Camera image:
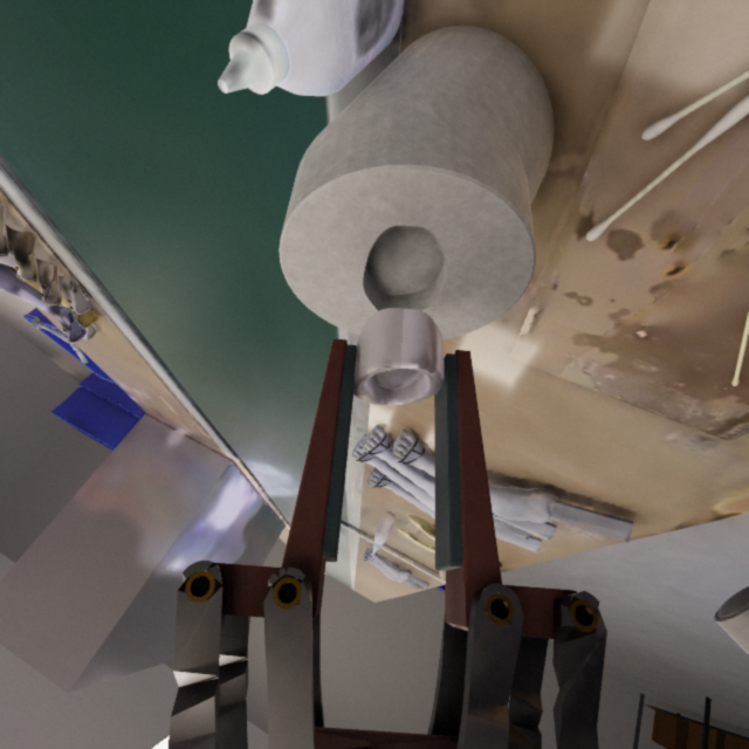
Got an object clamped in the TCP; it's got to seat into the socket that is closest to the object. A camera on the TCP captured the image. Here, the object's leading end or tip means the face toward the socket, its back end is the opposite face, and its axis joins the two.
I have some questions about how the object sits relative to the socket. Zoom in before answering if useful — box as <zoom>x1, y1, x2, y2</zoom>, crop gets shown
<zoom>270, 190, 560, 480</zoom>
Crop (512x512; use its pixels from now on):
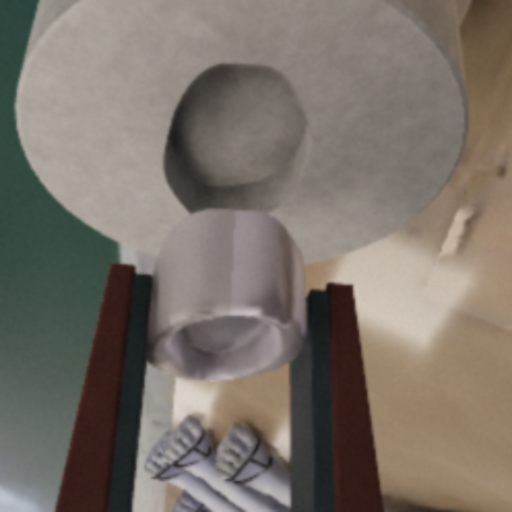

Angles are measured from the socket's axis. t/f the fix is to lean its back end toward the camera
true

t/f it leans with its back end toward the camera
false

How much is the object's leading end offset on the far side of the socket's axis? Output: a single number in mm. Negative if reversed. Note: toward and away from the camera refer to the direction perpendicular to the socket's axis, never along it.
-0.1
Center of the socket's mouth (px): [235, 156]
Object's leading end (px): [227, 273]
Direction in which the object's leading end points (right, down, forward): [0.07, -0.93, 0.36]
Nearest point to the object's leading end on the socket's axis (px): [227, 274]
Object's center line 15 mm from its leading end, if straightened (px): [222, 346]
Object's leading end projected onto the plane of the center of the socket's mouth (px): [235, 156]
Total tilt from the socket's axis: 5.9 degrees
